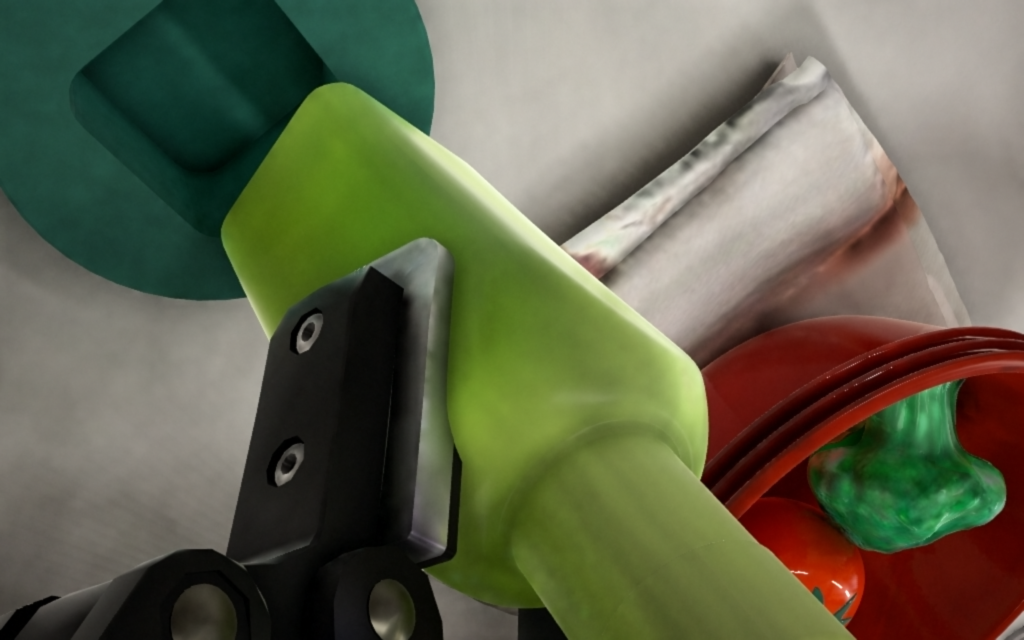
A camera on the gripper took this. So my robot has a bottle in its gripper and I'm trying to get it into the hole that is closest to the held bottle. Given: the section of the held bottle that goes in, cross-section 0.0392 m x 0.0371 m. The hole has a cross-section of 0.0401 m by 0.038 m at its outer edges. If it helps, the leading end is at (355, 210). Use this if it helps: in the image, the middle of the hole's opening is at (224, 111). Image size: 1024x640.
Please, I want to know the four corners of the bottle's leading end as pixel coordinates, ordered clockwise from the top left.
(324, 64), (492, 179), (381, 333), (203, 244)
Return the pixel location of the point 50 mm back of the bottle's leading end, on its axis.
(459, 346)
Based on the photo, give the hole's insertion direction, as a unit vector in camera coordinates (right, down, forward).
[-0.37, -0.52, 0.76]
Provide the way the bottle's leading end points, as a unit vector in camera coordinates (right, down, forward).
[-0.41, -0.47, 0.78]
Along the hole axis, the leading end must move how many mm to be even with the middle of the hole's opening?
12.1 mm
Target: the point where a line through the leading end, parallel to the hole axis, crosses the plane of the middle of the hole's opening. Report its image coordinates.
(339, 182)
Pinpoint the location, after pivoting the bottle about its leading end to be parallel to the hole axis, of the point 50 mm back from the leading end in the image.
(445, 366)
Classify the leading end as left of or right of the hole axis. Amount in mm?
Right, 12.7 mm
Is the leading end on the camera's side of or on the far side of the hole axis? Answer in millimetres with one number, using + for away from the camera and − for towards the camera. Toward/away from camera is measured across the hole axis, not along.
21.8
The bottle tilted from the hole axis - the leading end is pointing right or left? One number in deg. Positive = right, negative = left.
-3
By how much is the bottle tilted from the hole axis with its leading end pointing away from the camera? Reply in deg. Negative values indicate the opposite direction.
2
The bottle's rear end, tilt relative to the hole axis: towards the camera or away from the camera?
Towards
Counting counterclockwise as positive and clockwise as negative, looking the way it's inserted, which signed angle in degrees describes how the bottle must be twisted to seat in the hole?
-16°
